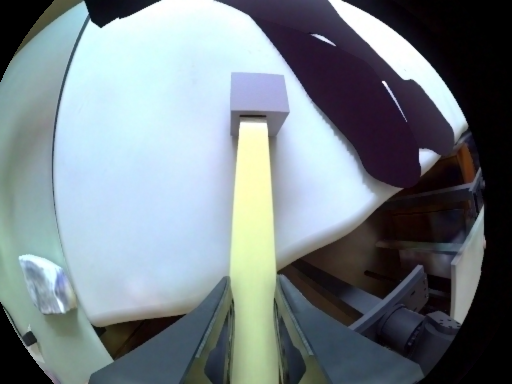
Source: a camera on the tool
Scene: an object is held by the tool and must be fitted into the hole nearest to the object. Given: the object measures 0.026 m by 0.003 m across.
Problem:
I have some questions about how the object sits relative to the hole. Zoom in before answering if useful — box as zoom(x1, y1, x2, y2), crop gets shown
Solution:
zoom(200, 100, 310, 210)
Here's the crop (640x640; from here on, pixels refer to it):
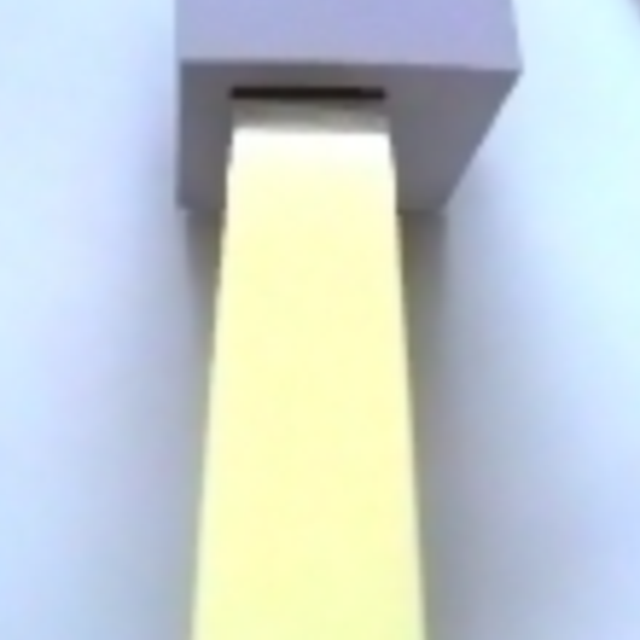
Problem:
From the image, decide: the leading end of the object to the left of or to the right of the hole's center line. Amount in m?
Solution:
right, 0.0006 m
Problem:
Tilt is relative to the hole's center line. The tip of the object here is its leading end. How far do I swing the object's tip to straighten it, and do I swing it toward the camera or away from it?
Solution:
27°, toward the camera
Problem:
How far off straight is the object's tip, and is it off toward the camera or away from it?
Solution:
27°, away from the camera
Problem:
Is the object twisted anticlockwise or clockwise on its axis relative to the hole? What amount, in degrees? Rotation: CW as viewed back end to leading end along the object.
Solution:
0°
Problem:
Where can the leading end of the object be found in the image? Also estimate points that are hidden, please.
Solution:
x=312, y=114
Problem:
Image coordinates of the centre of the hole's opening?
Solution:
x=307, y=93
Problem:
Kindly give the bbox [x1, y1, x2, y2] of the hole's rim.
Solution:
[226, 86, 388, 101]
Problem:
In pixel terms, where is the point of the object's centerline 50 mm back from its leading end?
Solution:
x=310, y=312
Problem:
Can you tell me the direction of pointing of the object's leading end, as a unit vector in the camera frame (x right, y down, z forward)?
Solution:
[0.00, -0.82, 0.58]
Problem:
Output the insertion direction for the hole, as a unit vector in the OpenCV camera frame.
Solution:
[-0.05, -0.99, 0.14]
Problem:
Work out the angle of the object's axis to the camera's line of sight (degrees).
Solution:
33°
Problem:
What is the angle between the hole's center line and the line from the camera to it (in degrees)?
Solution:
59°
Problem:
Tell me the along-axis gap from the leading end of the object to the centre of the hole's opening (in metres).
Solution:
0.0043 m
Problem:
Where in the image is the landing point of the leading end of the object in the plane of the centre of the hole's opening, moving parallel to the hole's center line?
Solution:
x=311, y=93
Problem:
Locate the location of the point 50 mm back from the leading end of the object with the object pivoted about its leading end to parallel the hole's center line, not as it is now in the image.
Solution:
x=327, y=393
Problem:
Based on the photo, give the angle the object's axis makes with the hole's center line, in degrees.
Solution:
27°
